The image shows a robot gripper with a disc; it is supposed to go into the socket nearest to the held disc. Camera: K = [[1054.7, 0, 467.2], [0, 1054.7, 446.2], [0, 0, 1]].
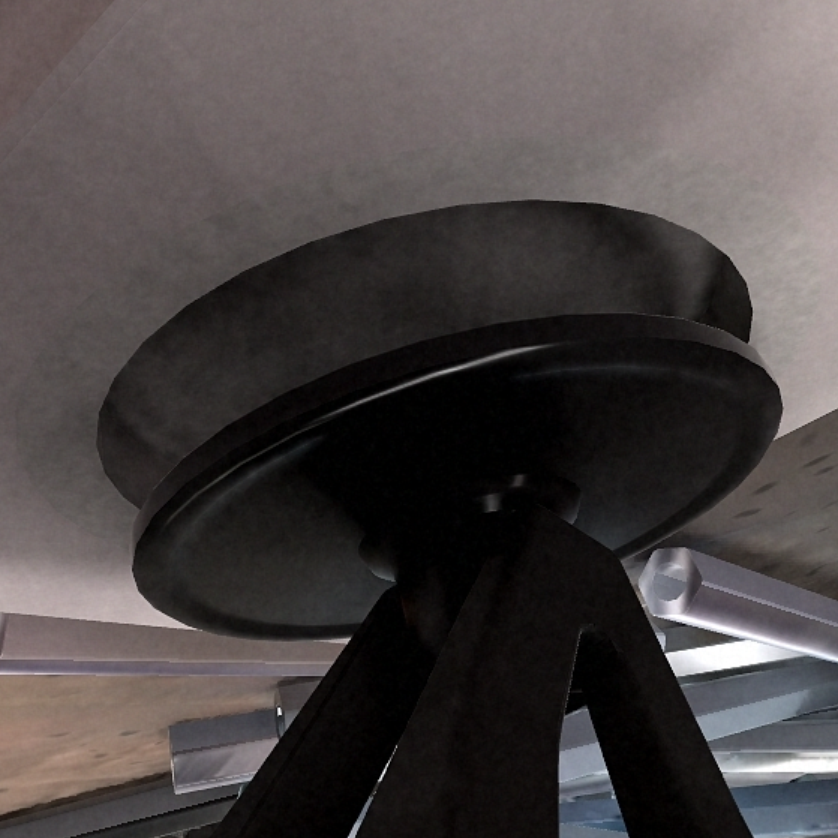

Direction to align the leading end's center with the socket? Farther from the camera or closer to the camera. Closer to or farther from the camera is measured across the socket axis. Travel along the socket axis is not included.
closer
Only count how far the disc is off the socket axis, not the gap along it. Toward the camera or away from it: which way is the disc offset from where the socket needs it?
Away
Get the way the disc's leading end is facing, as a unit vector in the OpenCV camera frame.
[-0.26, -0.87, 0.41]
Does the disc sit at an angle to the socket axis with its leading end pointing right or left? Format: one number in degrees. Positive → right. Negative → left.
-1.8
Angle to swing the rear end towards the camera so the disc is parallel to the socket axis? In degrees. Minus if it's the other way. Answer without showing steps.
+1.1
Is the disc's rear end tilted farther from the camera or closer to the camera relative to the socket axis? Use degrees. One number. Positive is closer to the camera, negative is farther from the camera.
-1.1
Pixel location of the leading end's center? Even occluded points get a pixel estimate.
[462, 497]
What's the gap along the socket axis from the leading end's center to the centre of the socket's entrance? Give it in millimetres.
9 mm
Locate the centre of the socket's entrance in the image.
[437, 418]
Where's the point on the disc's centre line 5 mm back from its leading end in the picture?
[473, 535]
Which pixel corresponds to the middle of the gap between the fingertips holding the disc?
[498, 571]
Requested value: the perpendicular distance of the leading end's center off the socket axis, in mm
4 mm
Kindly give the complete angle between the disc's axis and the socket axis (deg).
2.2 deg
